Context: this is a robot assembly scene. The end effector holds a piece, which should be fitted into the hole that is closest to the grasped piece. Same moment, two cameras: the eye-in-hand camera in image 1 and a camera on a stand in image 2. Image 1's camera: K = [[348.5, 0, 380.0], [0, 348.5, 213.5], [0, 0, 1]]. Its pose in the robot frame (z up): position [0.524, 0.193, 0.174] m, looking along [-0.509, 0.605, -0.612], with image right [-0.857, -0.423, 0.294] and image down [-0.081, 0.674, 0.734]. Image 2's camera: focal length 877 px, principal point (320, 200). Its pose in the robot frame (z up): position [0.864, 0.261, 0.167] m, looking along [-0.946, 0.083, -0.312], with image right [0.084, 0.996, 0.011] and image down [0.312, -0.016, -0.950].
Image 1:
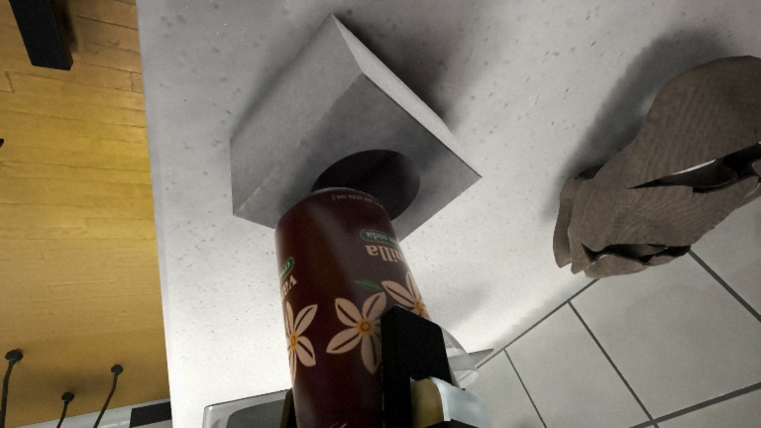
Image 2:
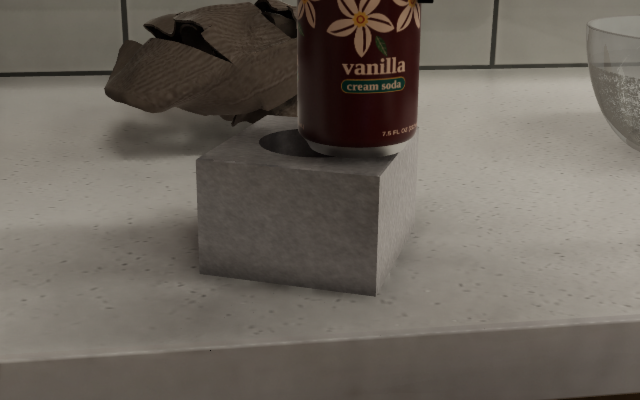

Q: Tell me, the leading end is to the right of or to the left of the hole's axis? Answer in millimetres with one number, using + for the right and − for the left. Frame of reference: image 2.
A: +19.4
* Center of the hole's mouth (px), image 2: (317, 142)
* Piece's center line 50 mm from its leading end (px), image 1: (352, 306)

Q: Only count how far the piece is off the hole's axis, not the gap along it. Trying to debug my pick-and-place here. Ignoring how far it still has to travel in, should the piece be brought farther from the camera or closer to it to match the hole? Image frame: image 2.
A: Farther

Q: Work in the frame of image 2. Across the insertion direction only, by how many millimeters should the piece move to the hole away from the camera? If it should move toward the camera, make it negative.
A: +11.8 mm
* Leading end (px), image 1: (329, 219)
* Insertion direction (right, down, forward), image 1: [-0.29, -0.73, 0.61]

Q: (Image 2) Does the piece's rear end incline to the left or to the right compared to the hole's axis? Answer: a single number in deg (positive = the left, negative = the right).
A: 0
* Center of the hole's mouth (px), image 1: (366, 195)
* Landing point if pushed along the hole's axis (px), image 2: (356, 148)
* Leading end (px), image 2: (356, 145)
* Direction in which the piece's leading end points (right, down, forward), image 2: [0.00, 0.95, 0.32]
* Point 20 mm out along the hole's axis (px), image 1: (377, 225)
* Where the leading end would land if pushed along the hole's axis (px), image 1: (329, 217)
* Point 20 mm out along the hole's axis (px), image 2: (317, 102)
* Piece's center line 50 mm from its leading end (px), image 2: (358, 42)
